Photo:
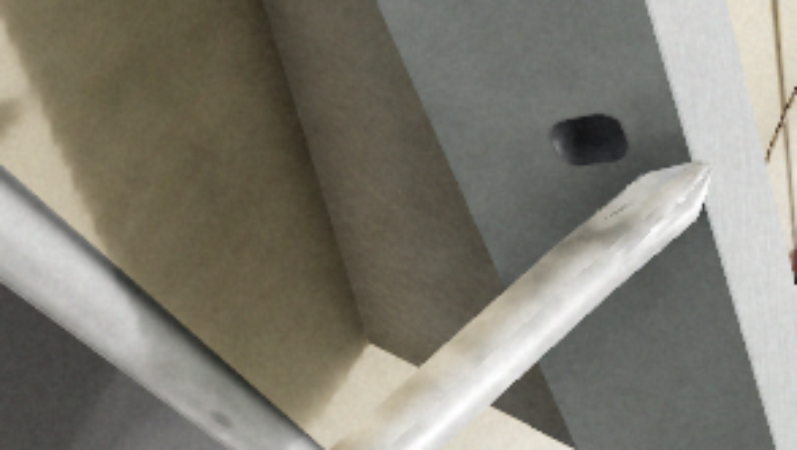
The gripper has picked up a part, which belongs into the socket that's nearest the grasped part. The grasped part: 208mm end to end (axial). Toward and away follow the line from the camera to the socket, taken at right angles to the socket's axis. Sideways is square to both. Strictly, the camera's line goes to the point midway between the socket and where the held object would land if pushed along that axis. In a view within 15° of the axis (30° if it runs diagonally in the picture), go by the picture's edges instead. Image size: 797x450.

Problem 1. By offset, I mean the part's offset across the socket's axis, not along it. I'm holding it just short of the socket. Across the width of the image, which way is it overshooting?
To the right.
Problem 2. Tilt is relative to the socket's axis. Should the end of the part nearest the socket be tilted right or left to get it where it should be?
left
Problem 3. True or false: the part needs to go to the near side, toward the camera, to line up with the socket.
False
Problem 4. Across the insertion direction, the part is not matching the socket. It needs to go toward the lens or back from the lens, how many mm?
Back from the lens, 2.0 mm.
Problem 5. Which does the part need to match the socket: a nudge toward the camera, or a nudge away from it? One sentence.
It needs a nudge away from the camera.
